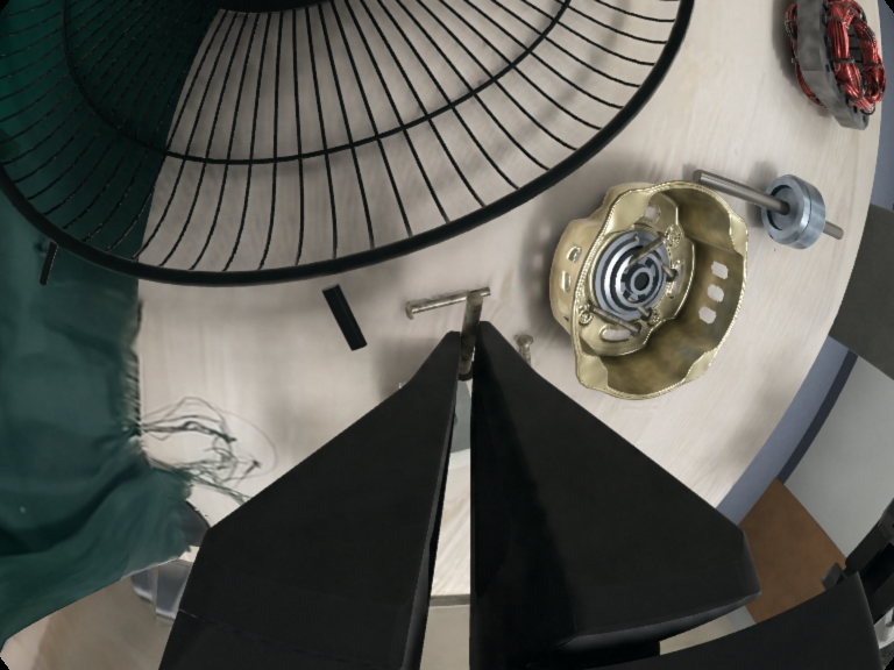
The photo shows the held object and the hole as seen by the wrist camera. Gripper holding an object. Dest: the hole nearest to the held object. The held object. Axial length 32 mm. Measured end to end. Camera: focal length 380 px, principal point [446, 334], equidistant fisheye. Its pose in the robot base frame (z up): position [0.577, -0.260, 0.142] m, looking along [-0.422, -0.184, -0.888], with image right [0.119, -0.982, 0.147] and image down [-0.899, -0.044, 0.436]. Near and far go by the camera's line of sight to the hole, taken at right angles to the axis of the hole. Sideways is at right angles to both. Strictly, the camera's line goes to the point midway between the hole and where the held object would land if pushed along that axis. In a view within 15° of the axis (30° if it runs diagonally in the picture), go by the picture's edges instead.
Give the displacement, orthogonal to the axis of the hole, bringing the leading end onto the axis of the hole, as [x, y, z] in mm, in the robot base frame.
[-1.7, 0.3, 2.6]
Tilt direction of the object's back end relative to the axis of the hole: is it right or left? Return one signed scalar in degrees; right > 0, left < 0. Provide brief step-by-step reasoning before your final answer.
Leading end at [462, 373]
30 mm back along its center line: [473, 306]
If it were straight, that would be at [492, 312]
The difference has a component of 19.4 px left
At about 4.64 px/mm, that's 19.4 / 4.64 = 4.2 mm
Its back end leans asin(4.2 / 30) = 8° that way, so its leading end points right
Final answer: -8
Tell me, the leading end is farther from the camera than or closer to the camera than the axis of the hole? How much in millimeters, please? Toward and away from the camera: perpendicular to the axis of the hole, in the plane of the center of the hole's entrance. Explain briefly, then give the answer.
Leading end at [462, 373], hole at [442, 420]
Gap along the axis ≈ 31.9 mm
Pushed straight in, it lands at [443, 411]
Its miss has a component of 7.4 px farther from the camera
Scale that way ≈ 2.61 px/mm
Offset = 7.4 / 2.61 = 2.8 mm
Final answer: 2.8 mm farther
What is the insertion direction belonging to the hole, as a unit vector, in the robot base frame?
[-0.84, 0.00, -0.54]
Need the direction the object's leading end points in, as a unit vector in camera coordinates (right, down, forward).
[-0.05, 0.57, 0.82]
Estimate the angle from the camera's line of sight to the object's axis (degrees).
29
